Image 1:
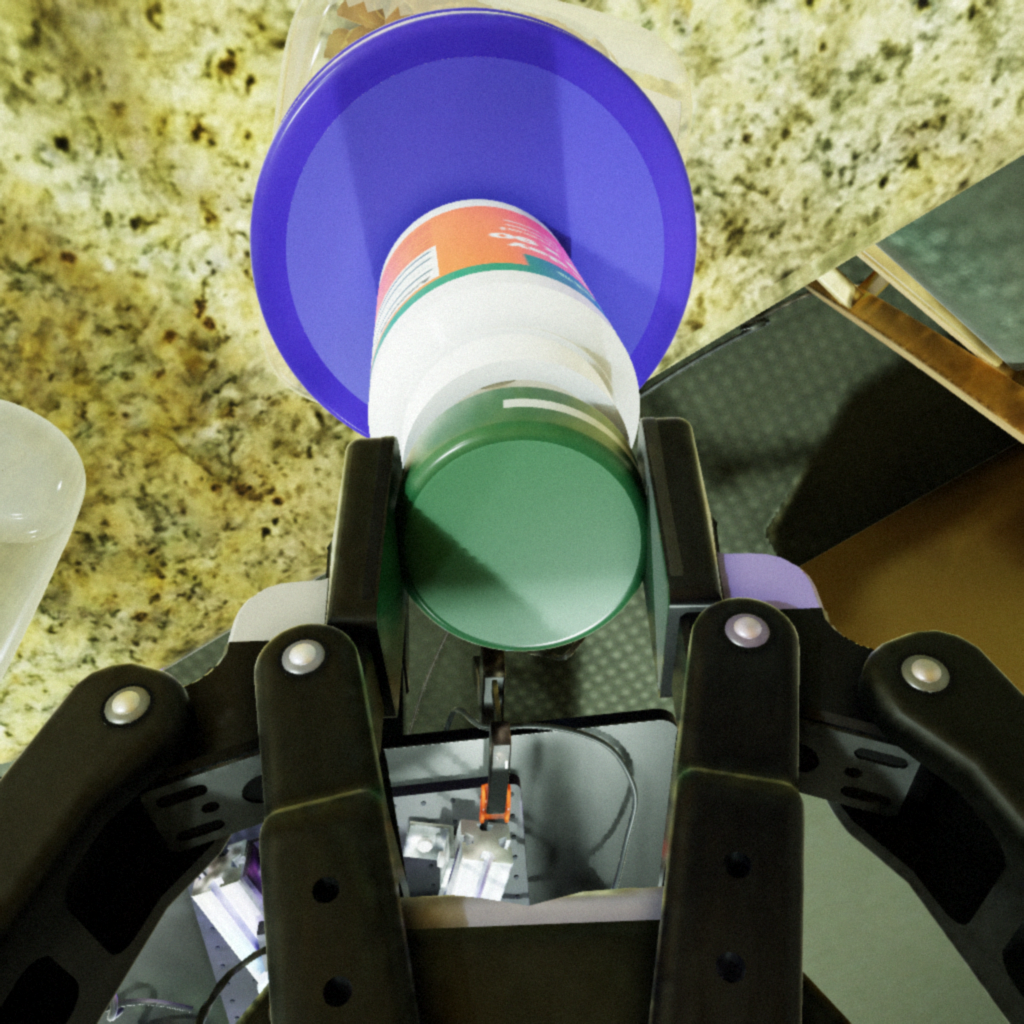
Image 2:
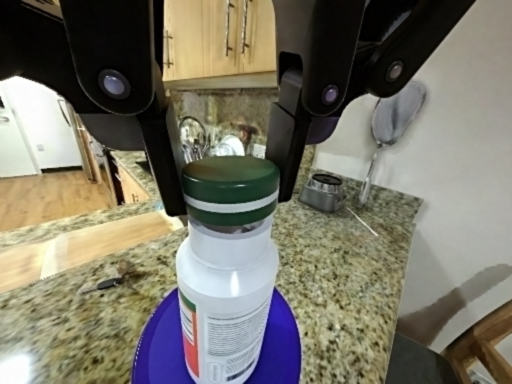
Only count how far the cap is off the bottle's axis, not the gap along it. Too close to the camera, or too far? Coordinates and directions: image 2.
Too close.
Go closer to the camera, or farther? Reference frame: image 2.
Farther.
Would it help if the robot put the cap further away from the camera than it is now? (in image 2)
Yes
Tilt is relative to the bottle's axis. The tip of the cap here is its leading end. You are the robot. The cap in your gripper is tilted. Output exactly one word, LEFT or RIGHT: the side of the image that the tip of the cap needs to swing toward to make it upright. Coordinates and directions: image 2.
LEFT
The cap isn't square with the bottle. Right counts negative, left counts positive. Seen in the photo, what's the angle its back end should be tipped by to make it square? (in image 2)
-5°
